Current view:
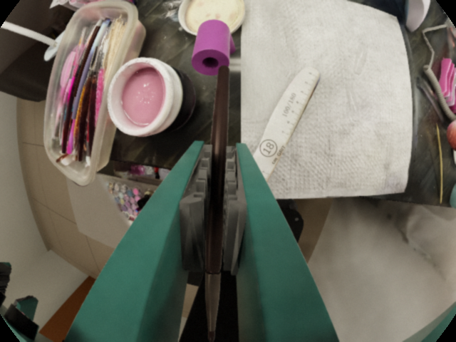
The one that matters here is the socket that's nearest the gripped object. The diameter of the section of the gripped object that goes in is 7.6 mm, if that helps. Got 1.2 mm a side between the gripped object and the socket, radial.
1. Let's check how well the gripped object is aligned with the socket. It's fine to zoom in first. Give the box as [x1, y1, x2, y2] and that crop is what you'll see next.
[170, 30, 270, 130]
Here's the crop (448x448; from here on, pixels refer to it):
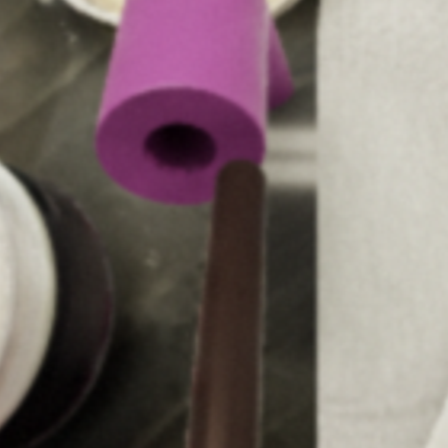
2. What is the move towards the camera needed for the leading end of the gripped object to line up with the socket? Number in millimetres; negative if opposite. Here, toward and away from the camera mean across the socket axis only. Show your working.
Leading end at (242, 169), socket at (179, 149)
Gap along the axis ≈ 6.7 mm
Pushed straight in, it lands at (243, 135)
Its miss has a component of 17.0 px nearer to the camera
Scale that way ≈ 5.26 px/mm
Offset = 17.0 / 5.26 = 3.2 mm
So: -3.2
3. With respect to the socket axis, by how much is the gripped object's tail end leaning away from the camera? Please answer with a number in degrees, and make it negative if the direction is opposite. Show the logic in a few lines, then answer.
If it were straight, the gripped object would be seen about 44° from end-on
It's seen about 49° from end-on
Its tail end leans 49 - 44 = 5° further from the camera, so its leading end points nearer to the camera
So: 5
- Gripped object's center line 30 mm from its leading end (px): (227, 370)
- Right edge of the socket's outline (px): (216, 151)
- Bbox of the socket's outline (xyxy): [142, 123, 216, 174]
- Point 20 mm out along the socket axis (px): (169, 257)
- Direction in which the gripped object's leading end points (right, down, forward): [0.05, -0.99, 0.15]
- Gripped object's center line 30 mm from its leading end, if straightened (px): (235, 358)
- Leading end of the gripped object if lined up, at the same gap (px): (176, 182)
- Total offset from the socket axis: 8.9 mm
